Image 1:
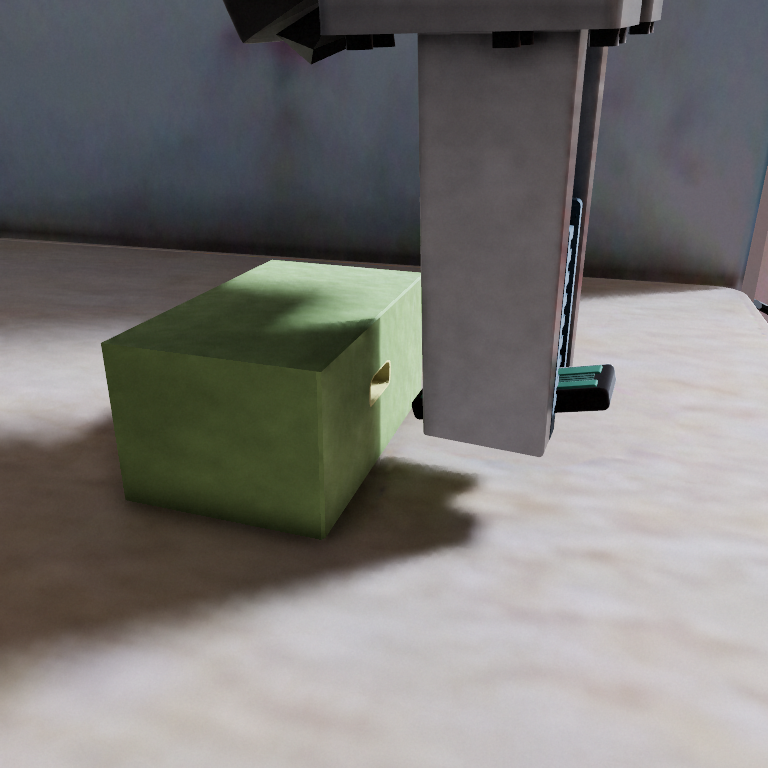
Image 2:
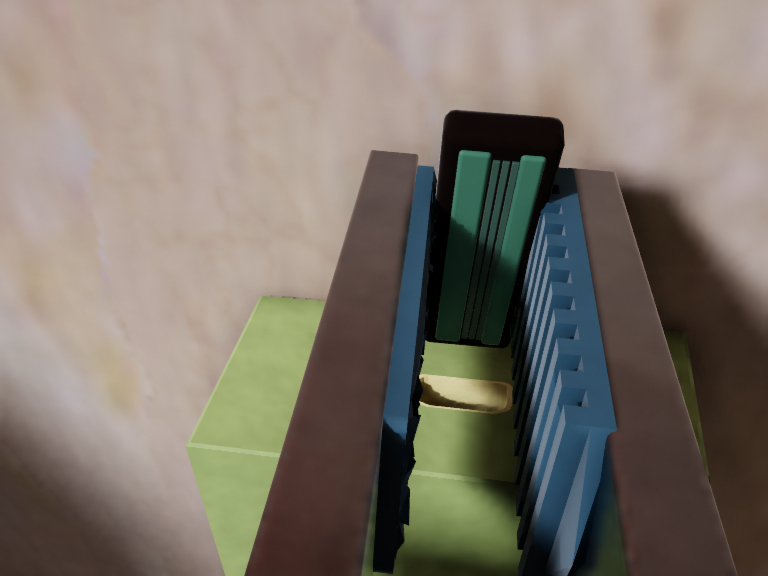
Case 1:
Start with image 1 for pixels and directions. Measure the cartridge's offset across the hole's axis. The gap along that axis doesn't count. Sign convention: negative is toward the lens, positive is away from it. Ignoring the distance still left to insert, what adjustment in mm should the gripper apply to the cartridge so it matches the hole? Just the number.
-0.9
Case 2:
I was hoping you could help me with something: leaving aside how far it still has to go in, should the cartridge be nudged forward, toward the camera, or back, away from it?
forward
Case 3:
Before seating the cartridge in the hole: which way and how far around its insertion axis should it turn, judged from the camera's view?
clockwise 5.0°
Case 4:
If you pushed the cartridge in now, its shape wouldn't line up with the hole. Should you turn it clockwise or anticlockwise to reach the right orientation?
Turn it clockwise.
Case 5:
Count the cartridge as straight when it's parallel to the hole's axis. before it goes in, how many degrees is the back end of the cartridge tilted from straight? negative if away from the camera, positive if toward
+12.1°
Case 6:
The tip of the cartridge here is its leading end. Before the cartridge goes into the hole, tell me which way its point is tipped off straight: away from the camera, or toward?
Away
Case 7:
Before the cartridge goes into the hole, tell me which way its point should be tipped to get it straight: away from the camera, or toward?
Toward
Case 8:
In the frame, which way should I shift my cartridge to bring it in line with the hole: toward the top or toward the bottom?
top
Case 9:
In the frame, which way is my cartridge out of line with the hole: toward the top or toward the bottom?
bottom
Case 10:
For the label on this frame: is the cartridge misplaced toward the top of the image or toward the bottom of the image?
Bottom
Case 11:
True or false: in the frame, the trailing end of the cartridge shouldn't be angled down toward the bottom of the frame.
False
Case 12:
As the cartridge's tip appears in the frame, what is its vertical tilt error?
Tip tilted down
